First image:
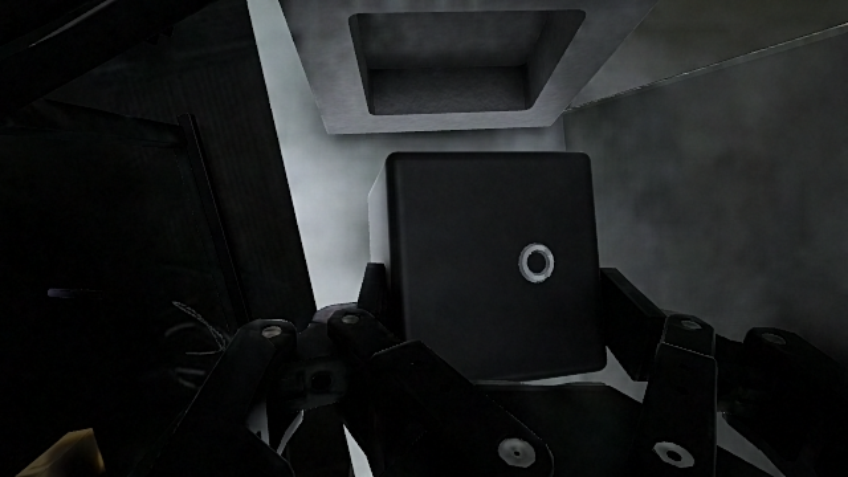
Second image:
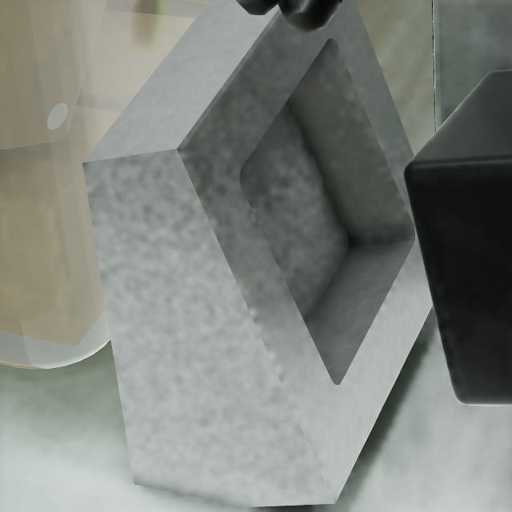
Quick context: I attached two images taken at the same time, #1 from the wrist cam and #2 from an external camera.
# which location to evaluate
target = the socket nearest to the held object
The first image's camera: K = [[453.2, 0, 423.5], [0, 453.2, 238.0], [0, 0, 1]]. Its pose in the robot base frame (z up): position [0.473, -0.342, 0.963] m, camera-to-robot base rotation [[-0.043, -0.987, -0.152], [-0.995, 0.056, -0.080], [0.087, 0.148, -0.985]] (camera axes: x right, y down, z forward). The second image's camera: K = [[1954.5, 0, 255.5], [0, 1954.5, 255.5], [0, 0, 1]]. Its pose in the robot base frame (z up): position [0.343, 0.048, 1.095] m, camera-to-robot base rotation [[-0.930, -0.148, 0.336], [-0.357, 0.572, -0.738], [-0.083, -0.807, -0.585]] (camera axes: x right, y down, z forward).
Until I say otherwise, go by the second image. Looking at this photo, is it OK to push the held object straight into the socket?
Not yet. Tilt the held object's back end 4 degrees up in the image and 3 degrees towards the camera, pivoting on its leading end. Roll it 10 degrees counterclockwise, as seen from its back end. Move the held object 12 mm up in the image and 9 mm towards the camera. Then push it straight in.
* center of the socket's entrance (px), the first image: [458, 72]
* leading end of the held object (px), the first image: [464, 173]
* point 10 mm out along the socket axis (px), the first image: [460, 97]
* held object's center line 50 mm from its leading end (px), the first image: [474, 296]
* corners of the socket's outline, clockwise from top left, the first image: [348, 13], [599, 9], [529, 110], [363, 116]
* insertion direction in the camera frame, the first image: [-0.07, -0.99, 0.15]
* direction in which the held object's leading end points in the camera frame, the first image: [-0.07, -1.00, 0.07]
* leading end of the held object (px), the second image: [468, 234]
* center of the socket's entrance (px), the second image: [334, 208]
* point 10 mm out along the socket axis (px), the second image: [366, 204]
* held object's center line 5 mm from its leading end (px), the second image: [485, 233]
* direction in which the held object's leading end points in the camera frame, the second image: [-0.89, 0.04, 0.45]
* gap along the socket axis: 36 mm
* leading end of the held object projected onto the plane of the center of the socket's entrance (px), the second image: [353, 247]
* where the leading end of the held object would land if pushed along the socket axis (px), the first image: [457, 90]
